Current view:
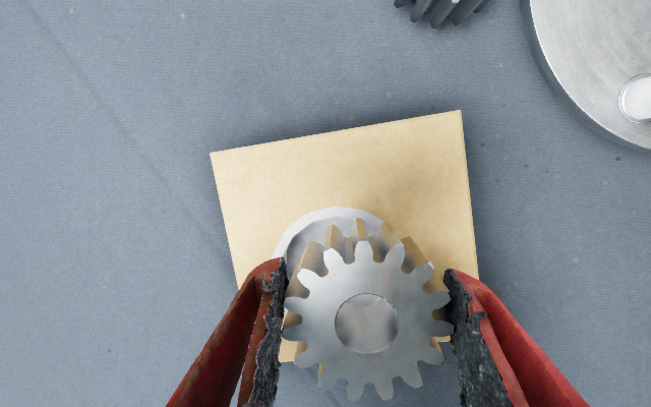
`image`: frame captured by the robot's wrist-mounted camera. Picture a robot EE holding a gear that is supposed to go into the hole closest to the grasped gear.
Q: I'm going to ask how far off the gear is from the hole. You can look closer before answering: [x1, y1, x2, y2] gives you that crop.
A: [250, 90, 520, 360]
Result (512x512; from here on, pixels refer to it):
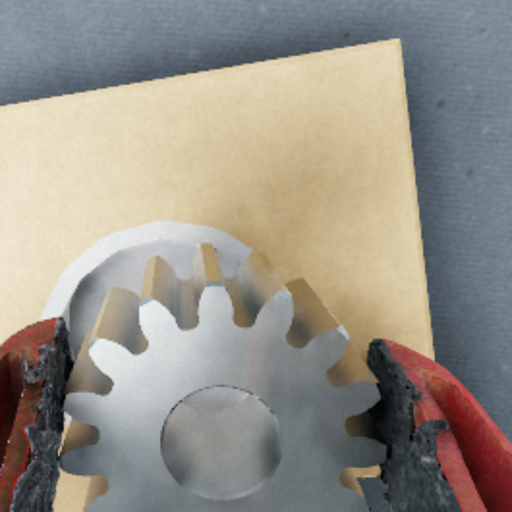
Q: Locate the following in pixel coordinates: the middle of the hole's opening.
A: (169, 351)
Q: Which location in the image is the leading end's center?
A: (211, 368)
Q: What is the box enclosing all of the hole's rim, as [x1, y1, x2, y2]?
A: [56, 239, 284, 456]
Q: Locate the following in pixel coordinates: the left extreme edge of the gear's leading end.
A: (83, 374)
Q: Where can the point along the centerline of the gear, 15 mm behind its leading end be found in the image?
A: (216, 408)
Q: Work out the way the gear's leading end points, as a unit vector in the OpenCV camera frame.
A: [0.05, -0.15, 0.99]
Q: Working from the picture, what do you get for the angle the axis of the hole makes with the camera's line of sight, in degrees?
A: 20
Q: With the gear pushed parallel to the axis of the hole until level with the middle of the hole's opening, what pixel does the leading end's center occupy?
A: (205, 332)
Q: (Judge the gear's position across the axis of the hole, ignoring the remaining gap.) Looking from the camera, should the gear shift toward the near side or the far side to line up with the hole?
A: Far side
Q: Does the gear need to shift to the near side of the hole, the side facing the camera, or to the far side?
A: far
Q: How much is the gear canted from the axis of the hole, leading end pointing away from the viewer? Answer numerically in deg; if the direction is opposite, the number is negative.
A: 0
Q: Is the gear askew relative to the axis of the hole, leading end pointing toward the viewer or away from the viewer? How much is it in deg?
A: 0°
